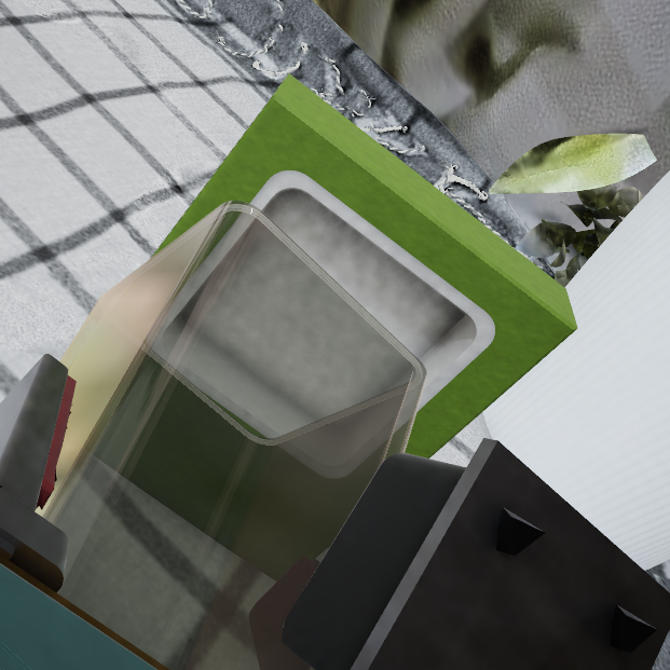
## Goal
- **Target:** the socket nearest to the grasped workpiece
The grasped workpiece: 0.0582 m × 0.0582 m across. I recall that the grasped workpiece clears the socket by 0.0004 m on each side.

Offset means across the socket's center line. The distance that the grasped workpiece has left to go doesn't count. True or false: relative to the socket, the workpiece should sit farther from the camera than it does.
True
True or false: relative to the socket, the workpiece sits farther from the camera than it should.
False
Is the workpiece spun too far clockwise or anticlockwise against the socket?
clockwise
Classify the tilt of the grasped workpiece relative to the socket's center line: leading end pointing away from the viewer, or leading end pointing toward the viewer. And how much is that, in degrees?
toward, 18 deg
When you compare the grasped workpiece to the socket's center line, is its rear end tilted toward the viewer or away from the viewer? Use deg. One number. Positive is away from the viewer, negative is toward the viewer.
18
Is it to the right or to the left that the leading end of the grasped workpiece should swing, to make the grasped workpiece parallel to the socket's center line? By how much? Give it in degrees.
left, 4 deg
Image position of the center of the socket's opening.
x=312, y=337
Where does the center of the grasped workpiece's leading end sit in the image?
x=254, y=337
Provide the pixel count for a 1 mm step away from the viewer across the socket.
3.5
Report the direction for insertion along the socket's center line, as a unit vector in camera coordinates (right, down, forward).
[0.19, -0.42, 0.89]
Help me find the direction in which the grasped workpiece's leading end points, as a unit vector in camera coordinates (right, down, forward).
[0.32, -0.63, 0.70]
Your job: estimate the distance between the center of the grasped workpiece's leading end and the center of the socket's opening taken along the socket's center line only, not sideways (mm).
20 mm
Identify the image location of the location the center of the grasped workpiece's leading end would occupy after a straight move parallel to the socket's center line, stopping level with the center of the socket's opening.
x=269, y=297
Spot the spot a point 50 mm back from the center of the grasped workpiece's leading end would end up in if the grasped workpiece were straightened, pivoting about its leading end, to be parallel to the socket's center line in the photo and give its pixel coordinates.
x=197, y=486
